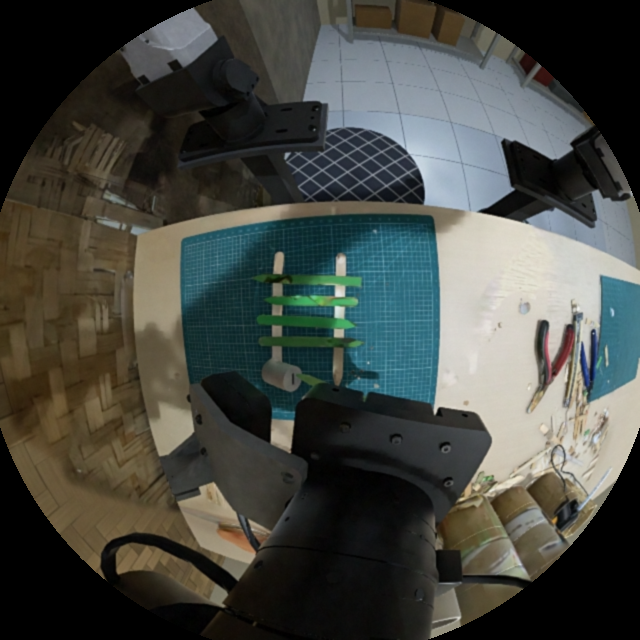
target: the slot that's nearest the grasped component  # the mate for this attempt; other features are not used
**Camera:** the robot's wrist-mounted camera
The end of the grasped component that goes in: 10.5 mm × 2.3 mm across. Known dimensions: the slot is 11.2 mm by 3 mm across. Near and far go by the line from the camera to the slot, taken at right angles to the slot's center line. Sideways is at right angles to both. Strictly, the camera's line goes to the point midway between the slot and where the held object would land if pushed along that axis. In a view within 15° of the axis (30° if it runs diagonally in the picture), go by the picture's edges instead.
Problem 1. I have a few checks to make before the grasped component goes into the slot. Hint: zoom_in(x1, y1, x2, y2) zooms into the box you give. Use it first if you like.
zoom_in(250, 320, 350, 420)
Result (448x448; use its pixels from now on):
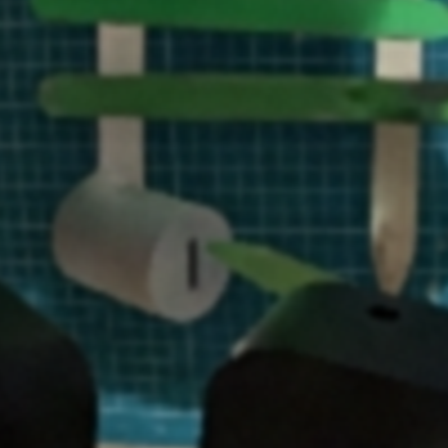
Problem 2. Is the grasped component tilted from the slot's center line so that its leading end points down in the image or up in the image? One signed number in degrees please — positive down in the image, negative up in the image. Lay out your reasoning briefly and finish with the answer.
Leading end at (206, 244)
10 mm back along its center line: (247, 261)
If it were straight, that would be at (243, 256)
The difference has a component of 3.2 px down in the image
At about 5.07 px/mm, that's 3.2 / 5.07 = 0.6 mm
Its back end leans asin(0.6 / 10) = 3° that way, so its leading end points up in the image
Final answer: -3
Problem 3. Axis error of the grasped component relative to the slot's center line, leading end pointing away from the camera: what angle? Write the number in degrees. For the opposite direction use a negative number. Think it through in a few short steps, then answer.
Leading end at (206, 244)
10 mm back along its center line: (247, 261)
If it were straight, that would be at (243, 256)
The difference has a component of 5.6 px away from the camera
At about 3.26 px/mm, that's 5.6 / 3.26 = 1.7 mm
Its back end leans asin(1.7 / 10) = 10° that way, so its leading end points towards the camera
Final answer: -10
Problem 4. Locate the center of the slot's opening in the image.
(193, 265)
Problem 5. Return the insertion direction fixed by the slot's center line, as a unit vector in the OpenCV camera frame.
[-0.78, -0.08, 0.62]
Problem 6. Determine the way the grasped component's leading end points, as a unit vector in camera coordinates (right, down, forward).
[-0.84, -0.20, 0.50]
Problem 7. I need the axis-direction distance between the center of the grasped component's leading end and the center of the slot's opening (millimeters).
1.8 mm
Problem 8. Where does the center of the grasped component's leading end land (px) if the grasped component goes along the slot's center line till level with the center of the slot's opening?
(200, 242)
